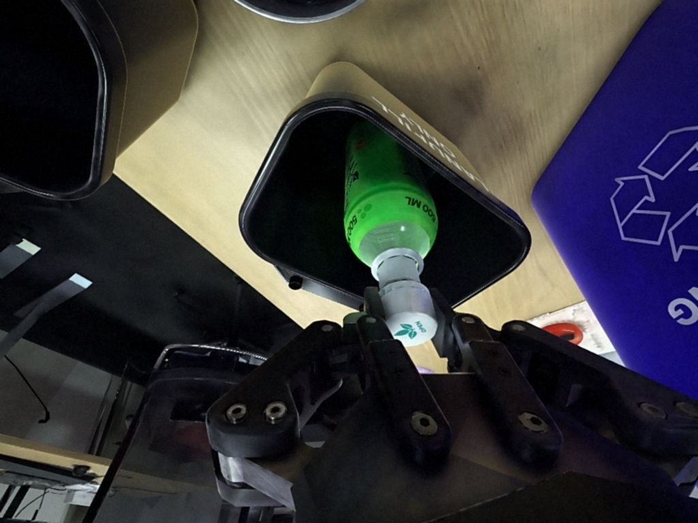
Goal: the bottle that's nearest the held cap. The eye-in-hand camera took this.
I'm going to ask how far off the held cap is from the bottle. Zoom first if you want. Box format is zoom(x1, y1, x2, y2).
zoom(340, 260, 440, 360)
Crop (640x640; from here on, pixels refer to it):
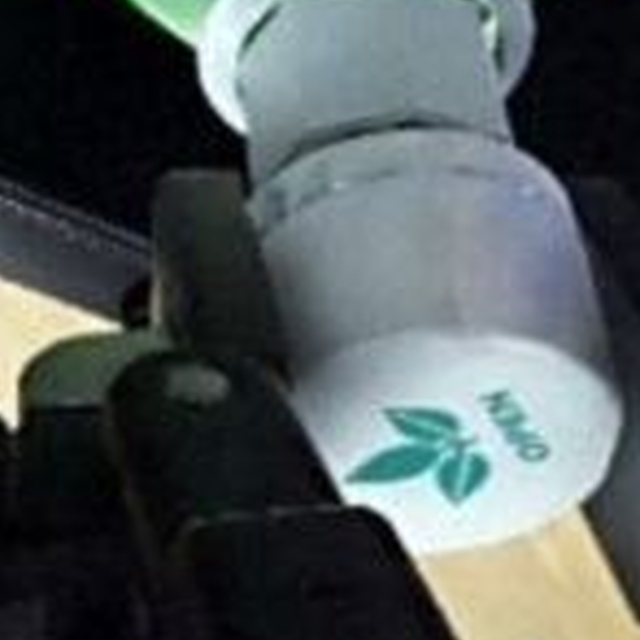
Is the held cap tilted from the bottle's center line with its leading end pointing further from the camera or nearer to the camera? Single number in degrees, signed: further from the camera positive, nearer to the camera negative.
2
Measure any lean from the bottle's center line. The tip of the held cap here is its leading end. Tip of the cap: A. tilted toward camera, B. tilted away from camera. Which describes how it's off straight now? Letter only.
B
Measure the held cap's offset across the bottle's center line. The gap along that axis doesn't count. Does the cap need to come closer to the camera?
No.
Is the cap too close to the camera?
Yes.
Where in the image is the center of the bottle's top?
(389, 200)
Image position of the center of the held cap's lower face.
(396, 248)
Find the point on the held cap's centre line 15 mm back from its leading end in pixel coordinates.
(424, 392)
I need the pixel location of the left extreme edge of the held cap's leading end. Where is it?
(224, 274)
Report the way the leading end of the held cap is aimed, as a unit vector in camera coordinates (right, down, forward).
[-0.01, -0.67, 0.75]
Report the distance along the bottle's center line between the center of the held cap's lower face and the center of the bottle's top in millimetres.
8 mm
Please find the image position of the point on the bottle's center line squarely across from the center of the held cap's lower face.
(401, 269)
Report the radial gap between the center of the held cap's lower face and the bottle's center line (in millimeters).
3 mm
